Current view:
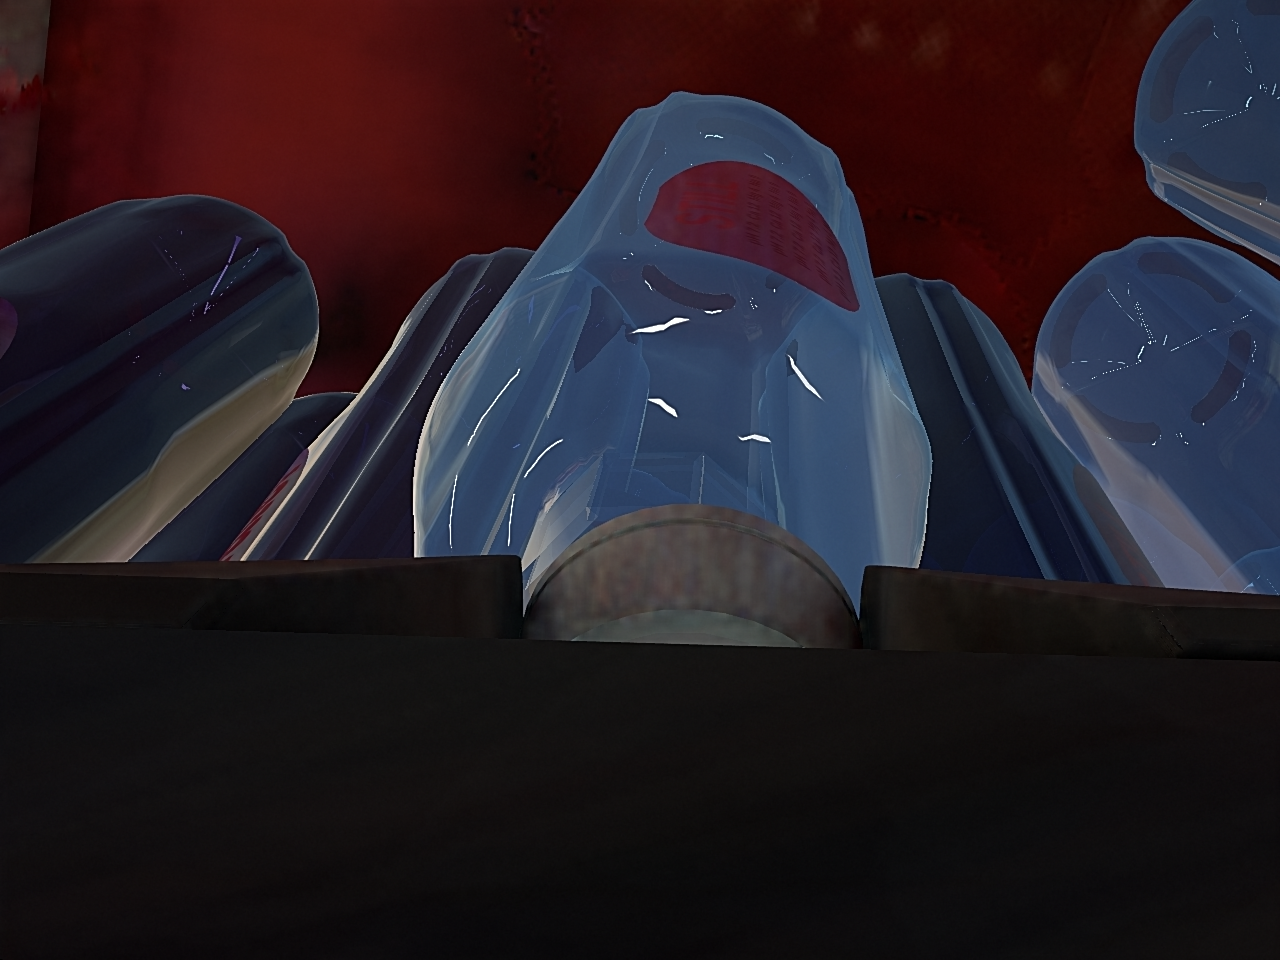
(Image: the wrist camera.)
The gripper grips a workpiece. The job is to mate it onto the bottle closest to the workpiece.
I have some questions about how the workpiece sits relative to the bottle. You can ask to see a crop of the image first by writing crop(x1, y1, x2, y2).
crop(290, 240, 1010, 960)
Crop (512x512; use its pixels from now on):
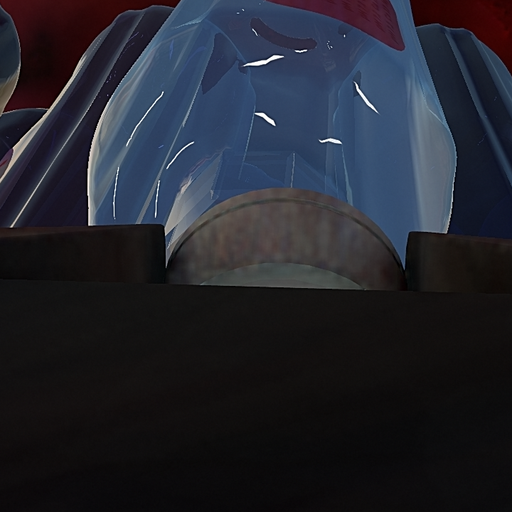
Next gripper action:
Tilt the workpiece's tail end 3° toward the viewer, pivoting on its leading end. Move the workpiece 4 mm to the left and 1 mm toward the viewer. Then guide it straight on.
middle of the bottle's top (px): (254, 277)
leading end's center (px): (284, 297)
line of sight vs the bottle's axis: 26°
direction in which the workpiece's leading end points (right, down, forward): [0.05, -0.39, 0.92]
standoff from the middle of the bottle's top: 2 mm
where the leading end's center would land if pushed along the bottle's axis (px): (285, 289)
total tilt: 4°
